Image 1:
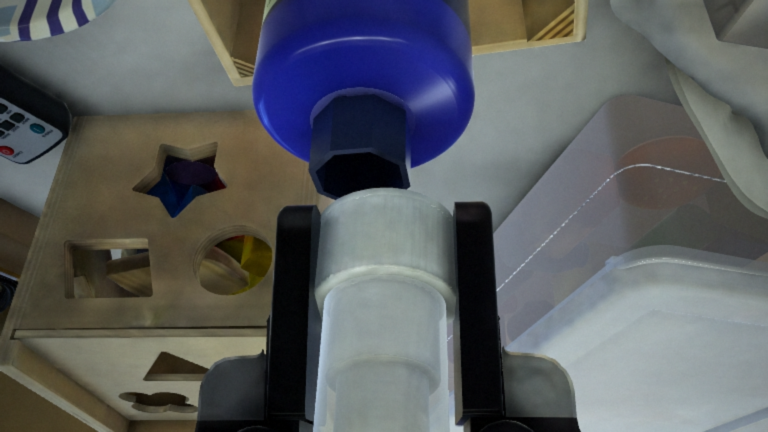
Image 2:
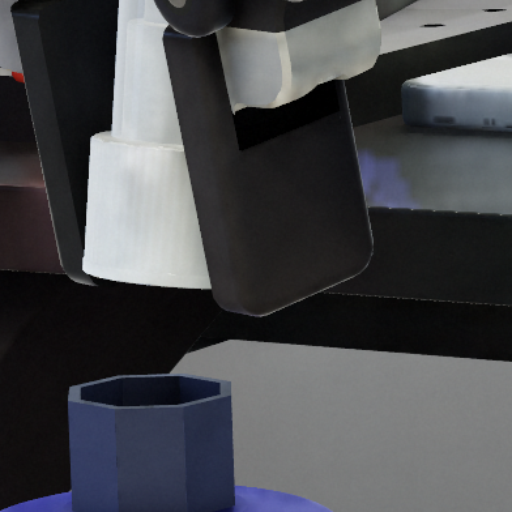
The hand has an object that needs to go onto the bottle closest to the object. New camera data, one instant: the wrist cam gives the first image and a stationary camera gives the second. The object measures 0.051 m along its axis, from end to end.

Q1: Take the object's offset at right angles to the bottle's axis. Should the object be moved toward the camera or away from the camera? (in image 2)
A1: away from the camera

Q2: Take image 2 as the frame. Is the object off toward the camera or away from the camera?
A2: toward the camera

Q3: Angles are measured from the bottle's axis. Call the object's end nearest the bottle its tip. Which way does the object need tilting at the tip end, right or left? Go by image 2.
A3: Right

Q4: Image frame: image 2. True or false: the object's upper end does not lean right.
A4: false

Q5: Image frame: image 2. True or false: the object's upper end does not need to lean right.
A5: true

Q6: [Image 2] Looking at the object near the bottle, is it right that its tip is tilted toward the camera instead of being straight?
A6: Yes

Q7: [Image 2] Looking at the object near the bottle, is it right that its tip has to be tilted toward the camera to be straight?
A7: No

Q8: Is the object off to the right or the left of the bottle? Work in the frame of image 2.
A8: It's off to the right.

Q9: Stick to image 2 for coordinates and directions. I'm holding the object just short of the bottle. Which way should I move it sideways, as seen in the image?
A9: Left.
